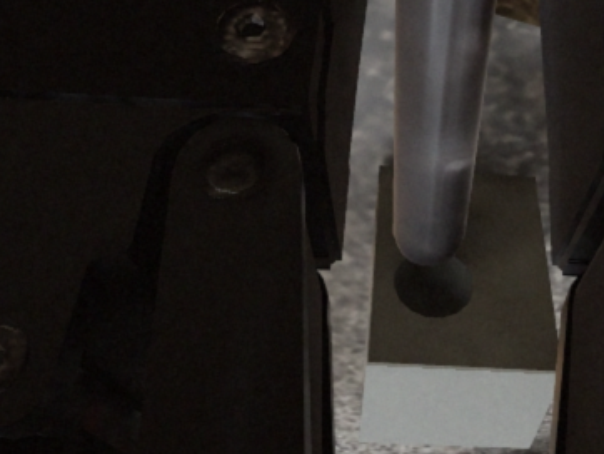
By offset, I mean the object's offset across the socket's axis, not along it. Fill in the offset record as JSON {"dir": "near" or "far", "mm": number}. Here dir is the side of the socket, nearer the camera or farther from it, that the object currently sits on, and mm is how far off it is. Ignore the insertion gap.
{"dir": "far", "mm": 6}

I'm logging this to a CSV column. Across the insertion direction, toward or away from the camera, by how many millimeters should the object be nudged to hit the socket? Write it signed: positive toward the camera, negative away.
6

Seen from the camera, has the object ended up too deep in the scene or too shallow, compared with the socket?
Too deep

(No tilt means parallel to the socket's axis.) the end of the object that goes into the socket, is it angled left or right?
right

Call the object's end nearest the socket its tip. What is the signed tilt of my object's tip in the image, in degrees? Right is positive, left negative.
3.5°

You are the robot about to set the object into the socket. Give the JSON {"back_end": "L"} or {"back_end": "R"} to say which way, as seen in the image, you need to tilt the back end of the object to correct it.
{"back_end": "R"}

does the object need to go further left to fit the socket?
no

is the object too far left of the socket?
yes
